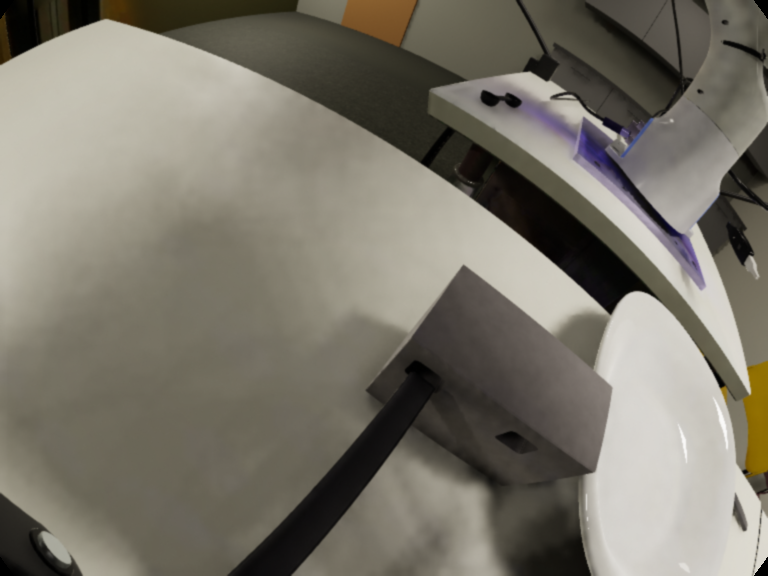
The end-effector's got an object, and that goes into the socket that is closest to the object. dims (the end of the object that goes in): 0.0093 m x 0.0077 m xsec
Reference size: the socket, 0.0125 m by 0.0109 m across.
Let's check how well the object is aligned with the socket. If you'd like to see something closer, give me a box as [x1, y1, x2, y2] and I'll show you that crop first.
[320, 340, 480, 500]
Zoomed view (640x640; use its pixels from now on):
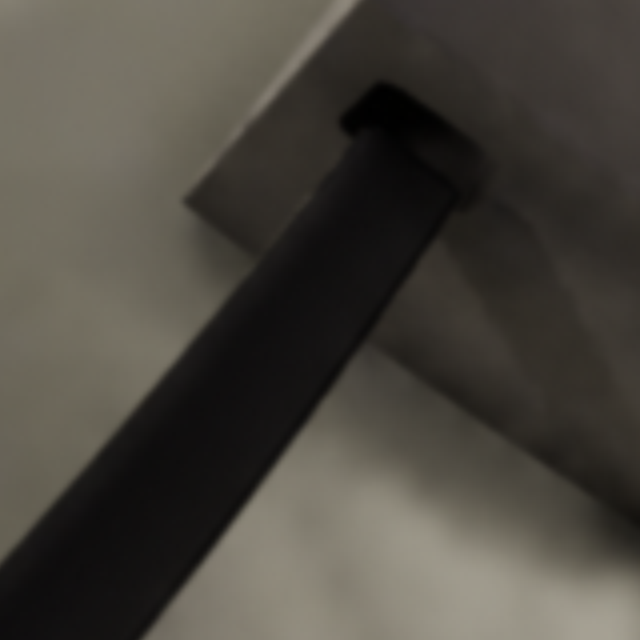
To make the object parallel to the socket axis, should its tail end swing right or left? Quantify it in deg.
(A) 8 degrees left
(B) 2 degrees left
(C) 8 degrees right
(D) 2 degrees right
D
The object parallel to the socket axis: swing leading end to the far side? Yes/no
yes
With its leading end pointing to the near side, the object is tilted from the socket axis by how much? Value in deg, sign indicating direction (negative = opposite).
2
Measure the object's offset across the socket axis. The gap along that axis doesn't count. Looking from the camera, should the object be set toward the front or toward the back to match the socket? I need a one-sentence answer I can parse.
It should be set toward the back.
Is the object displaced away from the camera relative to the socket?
No
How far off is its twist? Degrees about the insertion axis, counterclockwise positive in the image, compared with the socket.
+6
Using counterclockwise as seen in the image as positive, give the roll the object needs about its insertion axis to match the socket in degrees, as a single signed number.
-6
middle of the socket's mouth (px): [423, 150]
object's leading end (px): [405, 170]
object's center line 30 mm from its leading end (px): [150, 501]
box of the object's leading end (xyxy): [344, 116, 471, 221]
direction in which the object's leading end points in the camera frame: [0.58, -0.58, 0.57]
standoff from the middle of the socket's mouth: 3 mm
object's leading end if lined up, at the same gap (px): [402, 182]
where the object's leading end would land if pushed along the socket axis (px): [427, 137]
